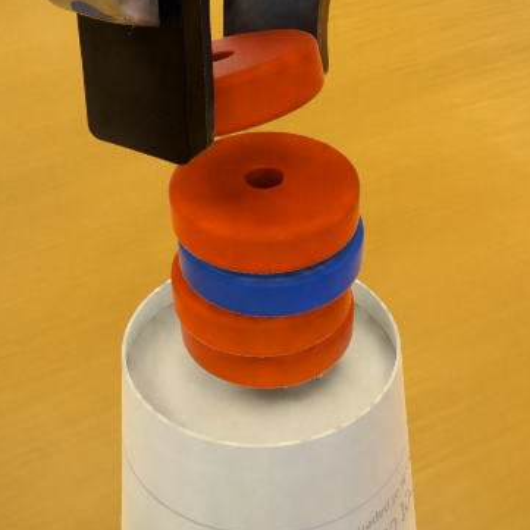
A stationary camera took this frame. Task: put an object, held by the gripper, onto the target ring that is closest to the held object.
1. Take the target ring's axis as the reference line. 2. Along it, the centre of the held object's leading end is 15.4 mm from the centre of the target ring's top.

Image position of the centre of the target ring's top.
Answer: (263, 176)
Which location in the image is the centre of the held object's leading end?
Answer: (227, 108)
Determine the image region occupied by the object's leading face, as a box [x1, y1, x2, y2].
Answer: [129, 76, 326, 146]
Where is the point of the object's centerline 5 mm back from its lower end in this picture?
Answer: (220, 83)
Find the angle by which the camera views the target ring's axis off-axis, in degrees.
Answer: 56 degrees
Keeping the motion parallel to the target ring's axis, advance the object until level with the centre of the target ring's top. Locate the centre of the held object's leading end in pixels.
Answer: (230, 178)
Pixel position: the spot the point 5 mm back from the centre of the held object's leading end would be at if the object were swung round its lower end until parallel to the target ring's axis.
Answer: (226, 84)
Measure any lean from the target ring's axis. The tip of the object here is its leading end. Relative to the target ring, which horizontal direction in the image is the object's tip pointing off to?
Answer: Right
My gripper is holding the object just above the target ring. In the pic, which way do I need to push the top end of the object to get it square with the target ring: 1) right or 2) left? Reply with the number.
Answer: 1
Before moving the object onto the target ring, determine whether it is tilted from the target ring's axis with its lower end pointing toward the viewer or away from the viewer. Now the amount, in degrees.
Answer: Toward, 15 degrees
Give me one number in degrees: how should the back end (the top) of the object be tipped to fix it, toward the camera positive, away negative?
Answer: +15°
